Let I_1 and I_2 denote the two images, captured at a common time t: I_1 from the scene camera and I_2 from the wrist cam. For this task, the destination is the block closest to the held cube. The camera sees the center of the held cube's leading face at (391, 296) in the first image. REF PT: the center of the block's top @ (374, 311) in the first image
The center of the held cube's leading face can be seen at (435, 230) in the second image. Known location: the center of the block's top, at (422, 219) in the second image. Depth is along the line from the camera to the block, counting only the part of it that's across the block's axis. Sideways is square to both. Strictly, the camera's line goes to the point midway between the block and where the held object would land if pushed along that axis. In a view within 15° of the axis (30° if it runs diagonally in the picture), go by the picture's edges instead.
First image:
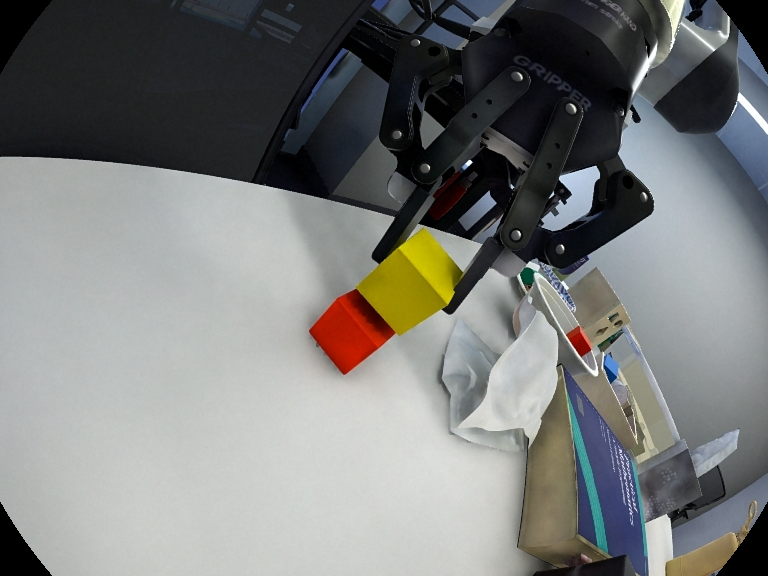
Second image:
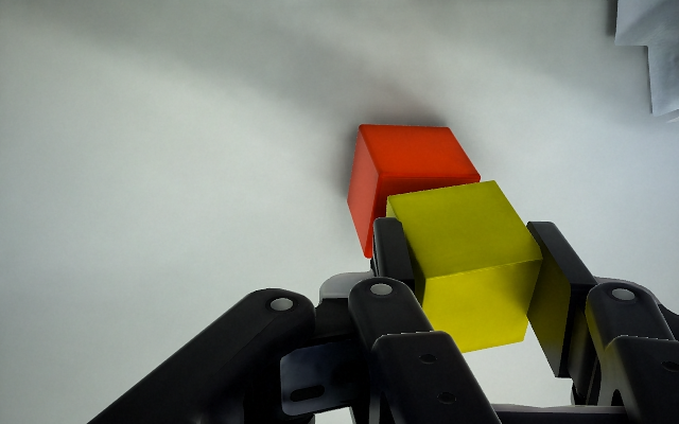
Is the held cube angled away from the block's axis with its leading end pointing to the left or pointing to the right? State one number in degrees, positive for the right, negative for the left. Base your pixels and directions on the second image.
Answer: -1
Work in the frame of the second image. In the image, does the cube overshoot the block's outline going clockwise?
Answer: No.
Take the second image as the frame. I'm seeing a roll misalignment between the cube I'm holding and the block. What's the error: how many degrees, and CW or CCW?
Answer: 8° CCW
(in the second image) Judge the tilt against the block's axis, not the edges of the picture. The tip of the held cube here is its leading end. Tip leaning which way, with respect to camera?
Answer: Toward the camera.
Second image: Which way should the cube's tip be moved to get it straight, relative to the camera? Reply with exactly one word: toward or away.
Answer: away
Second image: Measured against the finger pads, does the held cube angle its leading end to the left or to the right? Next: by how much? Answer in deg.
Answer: Left, 14°
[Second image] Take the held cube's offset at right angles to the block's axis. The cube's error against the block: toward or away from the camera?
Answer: Toward
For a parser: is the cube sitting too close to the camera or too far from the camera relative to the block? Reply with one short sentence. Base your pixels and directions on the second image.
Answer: It is too close to the camera.
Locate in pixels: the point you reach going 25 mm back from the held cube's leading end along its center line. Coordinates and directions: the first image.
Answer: (427, 268)
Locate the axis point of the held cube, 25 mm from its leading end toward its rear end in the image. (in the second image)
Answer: (470, 298)
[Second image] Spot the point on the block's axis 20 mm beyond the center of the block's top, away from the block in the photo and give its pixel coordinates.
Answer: (443, 263)
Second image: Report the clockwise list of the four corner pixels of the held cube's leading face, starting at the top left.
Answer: (386, 195), (495, 178), (478, 261), (381, 278)
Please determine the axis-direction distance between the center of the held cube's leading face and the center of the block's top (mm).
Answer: 10.6 mm
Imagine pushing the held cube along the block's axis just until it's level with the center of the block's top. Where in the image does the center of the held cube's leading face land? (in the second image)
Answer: (424, 208)
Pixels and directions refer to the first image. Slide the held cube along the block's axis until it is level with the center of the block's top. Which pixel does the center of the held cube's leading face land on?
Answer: (377, 309)
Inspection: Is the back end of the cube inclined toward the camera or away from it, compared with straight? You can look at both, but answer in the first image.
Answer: The back end is inclined 5° toward the camera.
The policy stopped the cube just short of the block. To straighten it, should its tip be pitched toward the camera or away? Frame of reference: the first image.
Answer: Its tip should be pitched toward the camera.
